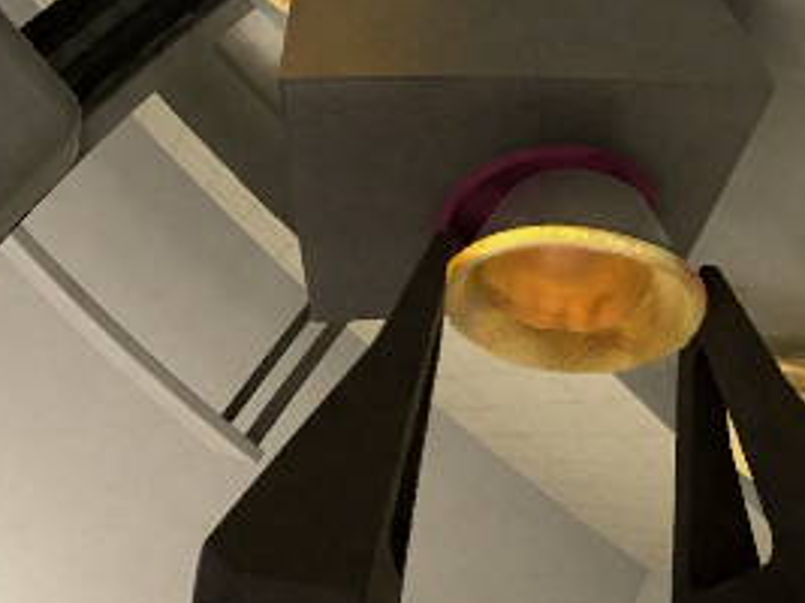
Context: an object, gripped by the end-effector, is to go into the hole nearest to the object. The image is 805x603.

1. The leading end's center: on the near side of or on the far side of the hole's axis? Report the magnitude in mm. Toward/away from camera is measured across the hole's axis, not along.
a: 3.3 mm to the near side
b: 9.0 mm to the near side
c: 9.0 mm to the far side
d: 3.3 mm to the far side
b
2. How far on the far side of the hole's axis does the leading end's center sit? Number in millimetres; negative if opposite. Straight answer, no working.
-9.0
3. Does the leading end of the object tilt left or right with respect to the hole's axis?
Right
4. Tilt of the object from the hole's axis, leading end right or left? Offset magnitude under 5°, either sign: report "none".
Right
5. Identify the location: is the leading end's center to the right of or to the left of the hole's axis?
Right
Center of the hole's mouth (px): (544, 227)
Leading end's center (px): (573, 215)
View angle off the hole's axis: 52.9°
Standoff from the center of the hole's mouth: 5.7 mm
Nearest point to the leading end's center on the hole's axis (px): (548, 247)
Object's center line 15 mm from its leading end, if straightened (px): (589, 274)
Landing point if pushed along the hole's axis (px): (567, 195)
